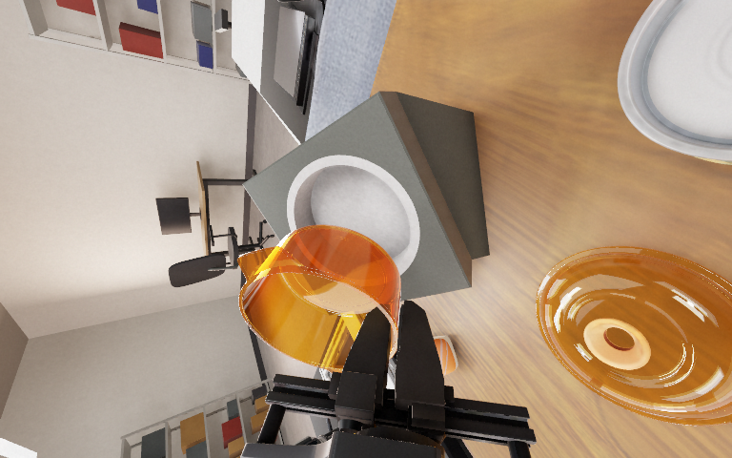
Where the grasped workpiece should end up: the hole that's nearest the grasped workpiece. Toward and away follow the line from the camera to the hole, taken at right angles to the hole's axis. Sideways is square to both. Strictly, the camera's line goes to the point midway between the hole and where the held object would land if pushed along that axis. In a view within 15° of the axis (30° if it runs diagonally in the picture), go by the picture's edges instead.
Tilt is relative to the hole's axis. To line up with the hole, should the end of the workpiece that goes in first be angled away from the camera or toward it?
away
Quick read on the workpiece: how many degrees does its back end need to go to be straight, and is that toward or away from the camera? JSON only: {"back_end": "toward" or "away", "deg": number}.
{"back_end": "toward", "deg": 2}
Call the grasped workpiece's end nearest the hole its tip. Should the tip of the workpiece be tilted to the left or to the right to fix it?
The tip should be tilted to the right.
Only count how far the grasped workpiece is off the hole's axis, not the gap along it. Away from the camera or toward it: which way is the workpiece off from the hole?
away
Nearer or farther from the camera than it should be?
farther
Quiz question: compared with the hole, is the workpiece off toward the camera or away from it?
Away from it
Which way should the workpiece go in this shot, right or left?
It should go left.
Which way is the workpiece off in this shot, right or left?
It's off to the right.
